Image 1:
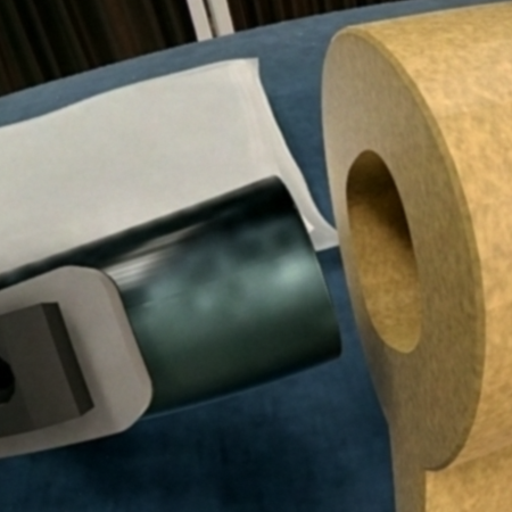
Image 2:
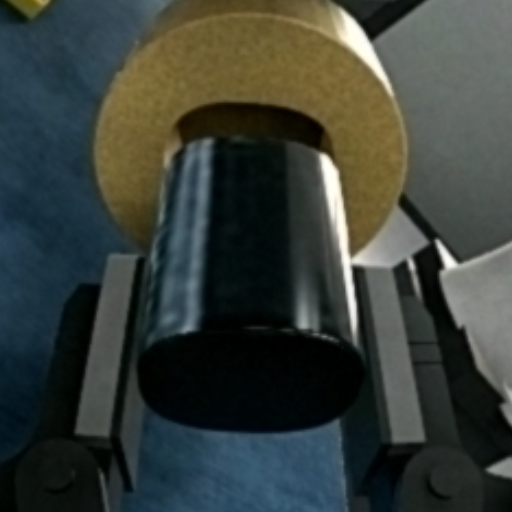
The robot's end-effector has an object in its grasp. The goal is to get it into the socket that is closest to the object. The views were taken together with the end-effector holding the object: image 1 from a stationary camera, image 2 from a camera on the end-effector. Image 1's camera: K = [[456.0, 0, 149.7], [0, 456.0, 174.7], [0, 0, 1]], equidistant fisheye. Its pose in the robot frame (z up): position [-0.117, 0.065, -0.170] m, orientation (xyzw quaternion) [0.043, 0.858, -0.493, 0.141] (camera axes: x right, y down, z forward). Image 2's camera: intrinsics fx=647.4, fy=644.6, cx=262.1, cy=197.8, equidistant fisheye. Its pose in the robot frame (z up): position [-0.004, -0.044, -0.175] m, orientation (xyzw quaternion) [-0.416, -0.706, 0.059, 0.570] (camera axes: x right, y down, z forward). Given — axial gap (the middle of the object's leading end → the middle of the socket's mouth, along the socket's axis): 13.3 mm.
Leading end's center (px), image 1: (303, 267)
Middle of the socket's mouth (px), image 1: (377, 253)
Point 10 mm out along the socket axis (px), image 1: (322, 266)
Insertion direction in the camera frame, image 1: [0.96, -0.21, -0.20]
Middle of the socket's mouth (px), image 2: (248, 168)
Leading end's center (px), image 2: (249, 196)
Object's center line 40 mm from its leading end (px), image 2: (250, 344)
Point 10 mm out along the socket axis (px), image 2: (247, 190)
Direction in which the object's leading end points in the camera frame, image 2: [-0.02, -0.64, 0.76]
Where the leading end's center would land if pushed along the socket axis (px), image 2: (250, 166)
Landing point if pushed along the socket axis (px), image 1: (377, 249)
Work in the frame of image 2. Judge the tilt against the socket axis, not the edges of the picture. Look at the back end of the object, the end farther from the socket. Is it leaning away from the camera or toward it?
Away
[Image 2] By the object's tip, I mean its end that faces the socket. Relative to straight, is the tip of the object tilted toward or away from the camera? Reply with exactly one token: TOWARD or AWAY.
TOWARD
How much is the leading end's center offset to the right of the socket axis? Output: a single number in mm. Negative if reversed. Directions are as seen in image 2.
0.4
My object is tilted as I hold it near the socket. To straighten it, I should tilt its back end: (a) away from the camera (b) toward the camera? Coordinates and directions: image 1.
a
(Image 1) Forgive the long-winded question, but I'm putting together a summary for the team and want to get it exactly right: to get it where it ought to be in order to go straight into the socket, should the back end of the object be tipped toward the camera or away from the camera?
Away
